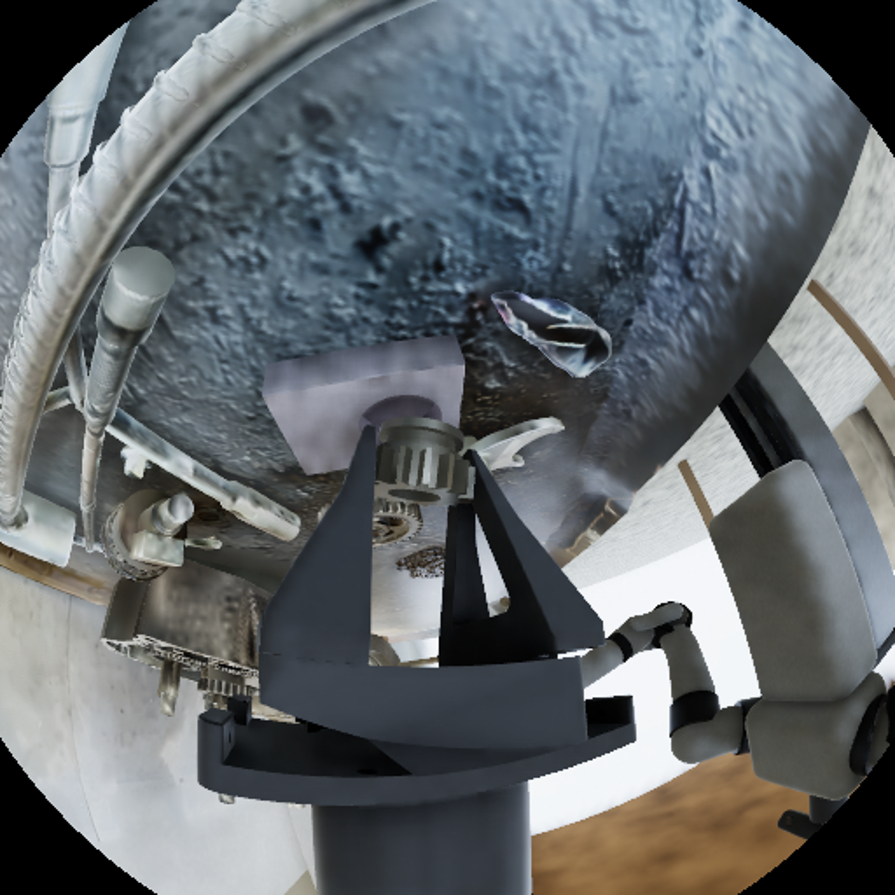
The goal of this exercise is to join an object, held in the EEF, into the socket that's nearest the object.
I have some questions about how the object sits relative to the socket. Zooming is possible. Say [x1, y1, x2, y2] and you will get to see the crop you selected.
[300, 310, 510, 520]
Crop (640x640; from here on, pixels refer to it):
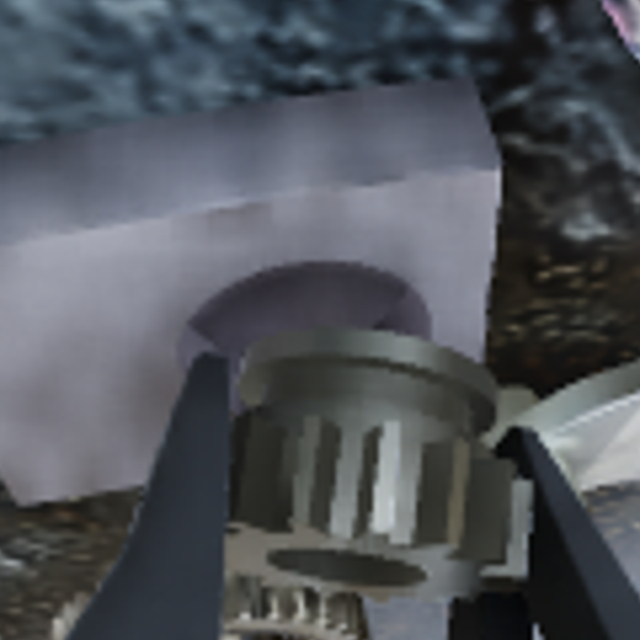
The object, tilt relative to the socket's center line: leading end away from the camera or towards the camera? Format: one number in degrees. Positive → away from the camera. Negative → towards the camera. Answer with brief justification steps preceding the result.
If it were straight, the object would be seen about 56° from end-on
It's seen about 69° from end-on
Its tail end leans 69 - 56 = 13° away from the camera, so its leading end points towards the camera
Answer: -13
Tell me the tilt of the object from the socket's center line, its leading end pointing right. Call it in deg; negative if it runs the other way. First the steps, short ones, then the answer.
Leading end at x=369, y=381
20 mm back along its center line: x=348, y=551
If it were straight, that would be at x=402, y=534
The difference has a component of 56.4 px left
At about 9.27 px/mm, that's 56.4 / 9.27 = 6.1 mm
Its tail end leans asin(6.1 / 20) = 18° that way, so its leading end points right
Answer: +18
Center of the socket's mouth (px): x=305, y=347
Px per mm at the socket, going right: 8.3
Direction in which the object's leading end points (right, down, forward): [0.10, -0.94, 0.33]
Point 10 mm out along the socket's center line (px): x=317, y=415
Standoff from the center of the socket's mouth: 7.9 mm
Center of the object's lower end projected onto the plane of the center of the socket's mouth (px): x=358, y=328
